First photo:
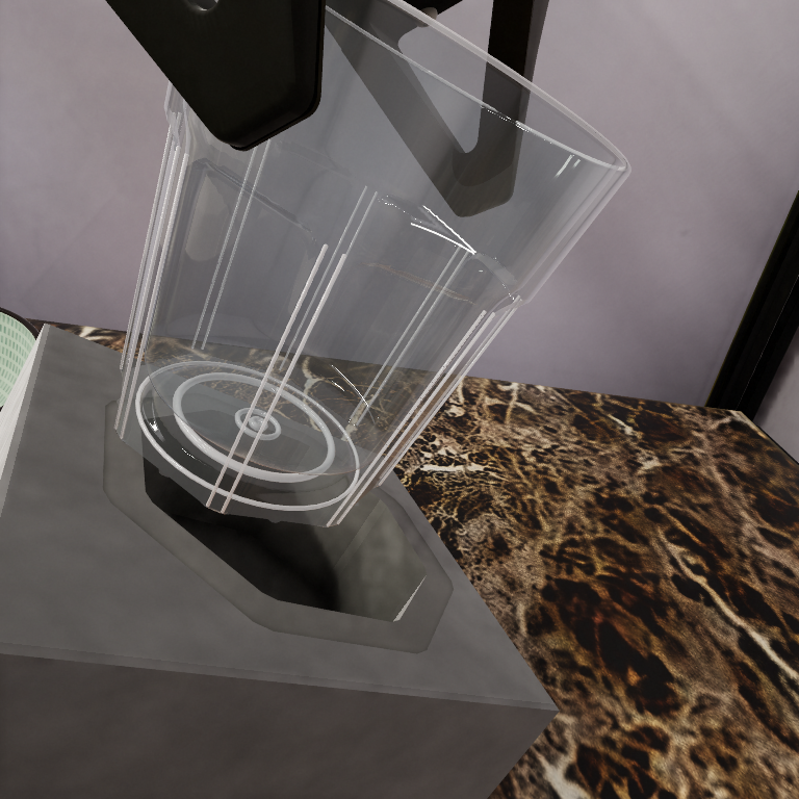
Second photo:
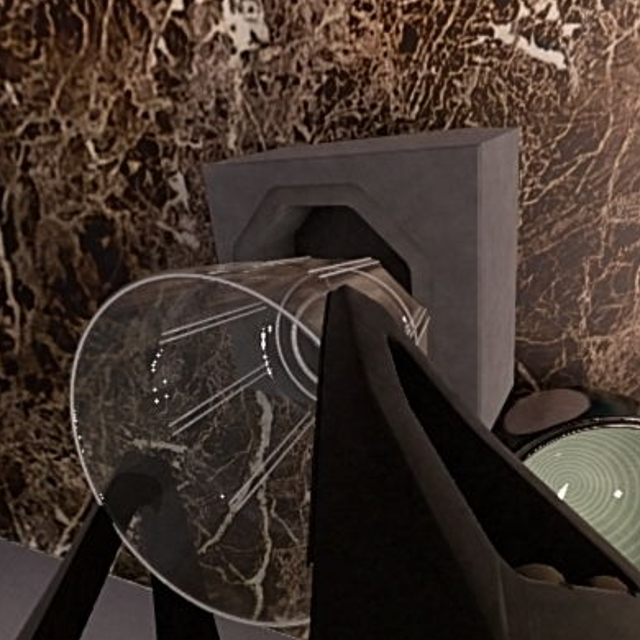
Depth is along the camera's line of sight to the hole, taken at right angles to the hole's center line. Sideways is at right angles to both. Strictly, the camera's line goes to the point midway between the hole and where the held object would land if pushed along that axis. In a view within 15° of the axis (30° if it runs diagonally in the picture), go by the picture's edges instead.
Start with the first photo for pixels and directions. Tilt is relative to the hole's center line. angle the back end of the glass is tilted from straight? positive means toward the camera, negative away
+11°

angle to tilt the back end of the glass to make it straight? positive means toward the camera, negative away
-11°

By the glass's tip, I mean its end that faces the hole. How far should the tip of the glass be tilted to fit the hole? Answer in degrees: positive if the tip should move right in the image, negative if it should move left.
-4°

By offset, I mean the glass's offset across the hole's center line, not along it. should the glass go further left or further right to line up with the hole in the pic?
further right

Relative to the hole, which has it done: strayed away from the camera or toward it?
away
